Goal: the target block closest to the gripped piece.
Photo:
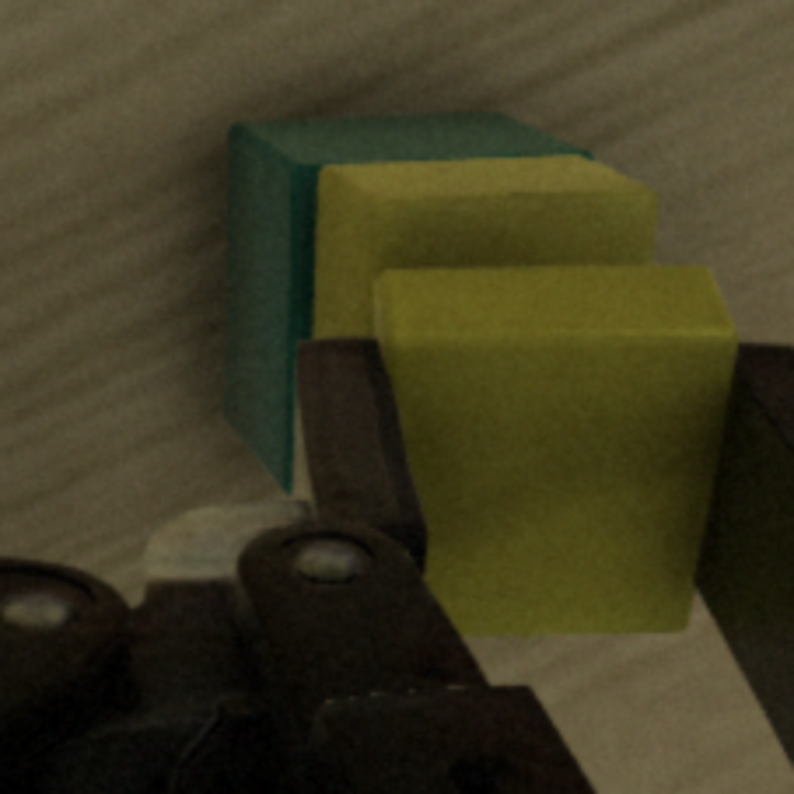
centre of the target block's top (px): [512, 366]
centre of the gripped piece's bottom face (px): [526, 417]
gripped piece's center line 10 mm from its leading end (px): [545, 489]
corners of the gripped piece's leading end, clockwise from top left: [374, 264], [711, 258], [663, 555], [359, 560]
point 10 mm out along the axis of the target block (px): [558, 400]
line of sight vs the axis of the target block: 30 deg
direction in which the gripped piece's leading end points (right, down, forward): [-0.03, -0.55, 0.84]
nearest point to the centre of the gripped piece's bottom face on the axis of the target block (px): [553, 397]
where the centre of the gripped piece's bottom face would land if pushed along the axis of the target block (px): [486, 385]
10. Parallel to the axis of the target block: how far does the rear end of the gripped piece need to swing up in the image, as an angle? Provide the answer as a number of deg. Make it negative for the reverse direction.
18
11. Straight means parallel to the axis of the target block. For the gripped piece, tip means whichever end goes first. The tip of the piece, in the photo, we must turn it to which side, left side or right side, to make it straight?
left
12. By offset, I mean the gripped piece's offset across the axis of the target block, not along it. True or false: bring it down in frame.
False
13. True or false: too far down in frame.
True
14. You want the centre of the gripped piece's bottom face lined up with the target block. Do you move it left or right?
right
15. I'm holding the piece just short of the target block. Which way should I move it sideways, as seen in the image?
Right.
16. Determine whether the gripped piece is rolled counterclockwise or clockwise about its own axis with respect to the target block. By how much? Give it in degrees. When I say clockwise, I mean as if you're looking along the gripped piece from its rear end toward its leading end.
4 deg counterclockwise
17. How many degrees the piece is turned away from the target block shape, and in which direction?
4° counterclockwise
